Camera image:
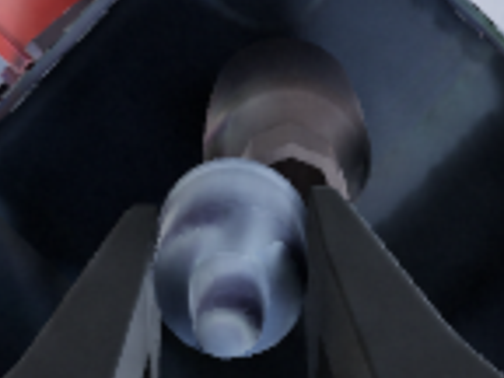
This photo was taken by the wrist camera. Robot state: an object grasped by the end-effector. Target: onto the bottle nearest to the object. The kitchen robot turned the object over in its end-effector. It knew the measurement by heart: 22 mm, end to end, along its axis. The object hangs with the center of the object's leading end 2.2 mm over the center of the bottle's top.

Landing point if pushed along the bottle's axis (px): x=235, y=224
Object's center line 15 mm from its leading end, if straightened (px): x=229, y=294
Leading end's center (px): x=235, y=231
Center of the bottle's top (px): x=290, y=199
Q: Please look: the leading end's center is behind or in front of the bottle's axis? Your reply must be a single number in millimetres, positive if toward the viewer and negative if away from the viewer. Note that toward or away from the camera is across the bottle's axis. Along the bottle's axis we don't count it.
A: -2.9
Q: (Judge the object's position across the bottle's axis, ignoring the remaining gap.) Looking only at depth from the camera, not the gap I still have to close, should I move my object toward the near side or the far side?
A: Toward the near side.
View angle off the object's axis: 22 deg
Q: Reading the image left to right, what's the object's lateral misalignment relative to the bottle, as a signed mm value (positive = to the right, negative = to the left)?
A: -6.0 mm
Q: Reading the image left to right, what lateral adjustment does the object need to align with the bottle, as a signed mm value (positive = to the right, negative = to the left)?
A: +6.0 mm
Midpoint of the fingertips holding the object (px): x=231, y=242
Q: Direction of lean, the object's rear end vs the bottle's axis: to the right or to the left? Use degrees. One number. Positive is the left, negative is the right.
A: -1
